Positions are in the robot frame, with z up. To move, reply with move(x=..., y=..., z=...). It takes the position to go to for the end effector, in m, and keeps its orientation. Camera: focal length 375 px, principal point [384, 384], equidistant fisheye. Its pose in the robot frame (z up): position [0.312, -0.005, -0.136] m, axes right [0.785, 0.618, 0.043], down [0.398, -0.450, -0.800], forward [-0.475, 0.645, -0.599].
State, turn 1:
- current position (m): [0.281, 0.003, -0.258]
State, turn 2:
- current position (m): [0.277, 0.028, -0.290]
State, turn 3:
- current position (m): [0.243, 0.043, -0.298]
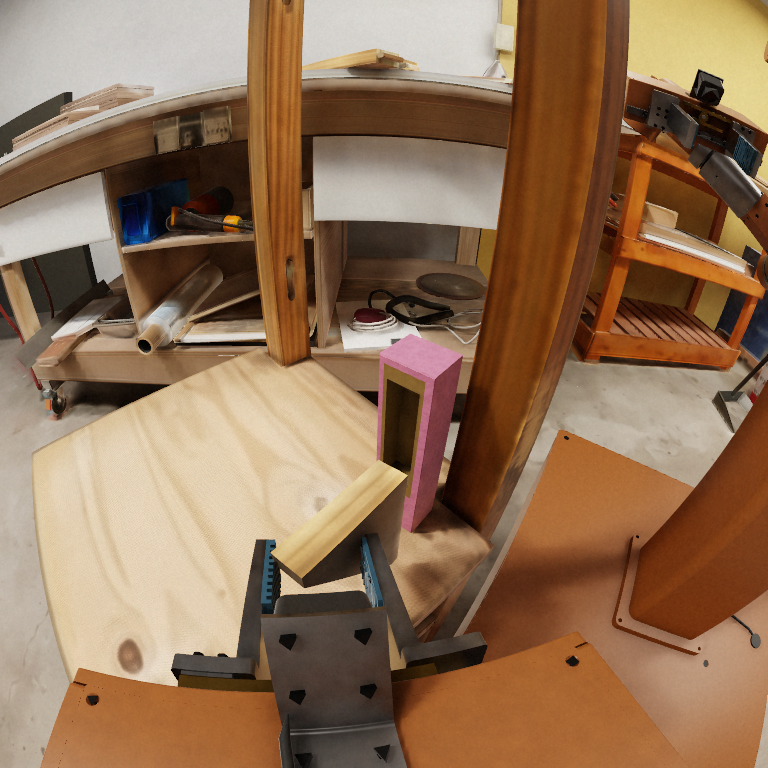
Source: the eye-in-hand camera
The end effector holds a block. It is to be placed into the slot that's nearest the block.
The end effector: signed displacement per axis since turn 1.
[-0.038, 0.040, -0.040]
